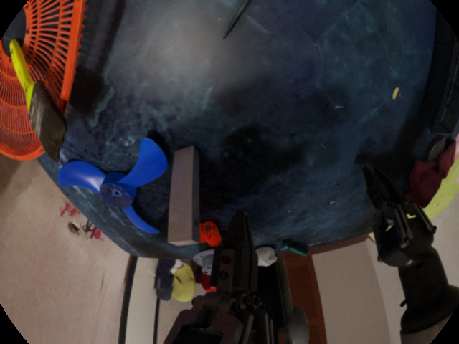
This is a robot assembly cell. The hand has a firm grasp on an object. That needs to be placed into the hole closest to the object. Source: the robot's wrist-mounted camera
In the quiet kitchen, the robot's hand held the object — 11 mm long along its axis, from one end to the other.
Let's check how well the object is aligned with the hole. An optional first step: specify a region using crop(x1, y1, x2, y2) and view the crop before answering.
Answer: crop(160, 180, 260, 280)
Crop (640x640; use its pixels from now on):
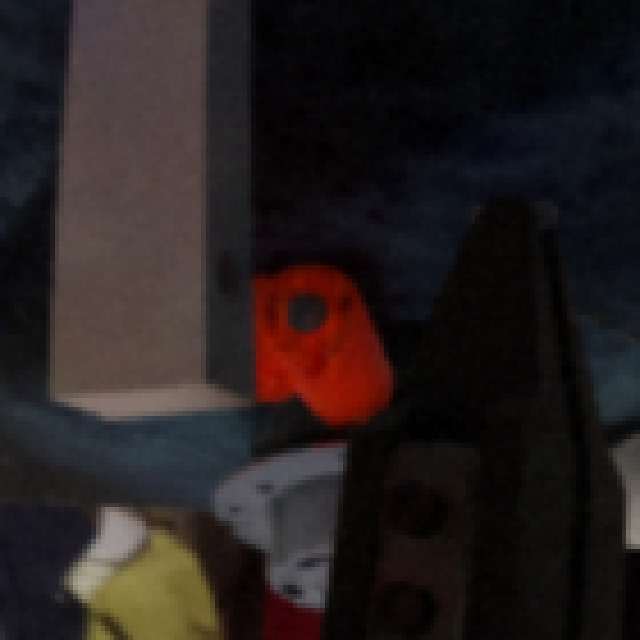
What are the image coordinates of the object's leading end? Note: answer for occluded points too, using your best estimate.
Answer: (473, 234)
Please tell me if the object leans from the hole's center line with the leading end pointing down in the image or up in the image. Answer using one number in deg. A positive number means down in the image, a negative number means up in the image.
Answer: 5
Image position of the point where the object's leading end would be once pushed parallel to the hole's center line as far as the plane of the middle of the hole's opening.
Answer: (222, 276)
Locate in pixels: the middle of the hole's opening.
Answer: (228, 276)
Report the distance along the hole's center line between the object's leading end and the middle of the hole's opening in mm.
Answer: 34 mm
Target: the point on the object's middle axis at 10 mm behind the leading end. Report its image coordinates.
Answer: (550, 212)
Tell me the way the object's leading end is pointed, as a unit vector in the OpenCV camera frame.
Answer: [-0.93, 0.31, 0.18]
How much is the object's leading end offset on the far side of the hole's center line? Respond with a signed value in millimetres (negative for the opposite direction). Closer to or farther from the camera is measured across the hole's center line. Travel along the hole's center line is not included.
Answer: -2
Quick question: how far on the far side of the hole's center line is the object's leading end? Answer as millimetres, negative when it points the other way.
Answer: -2
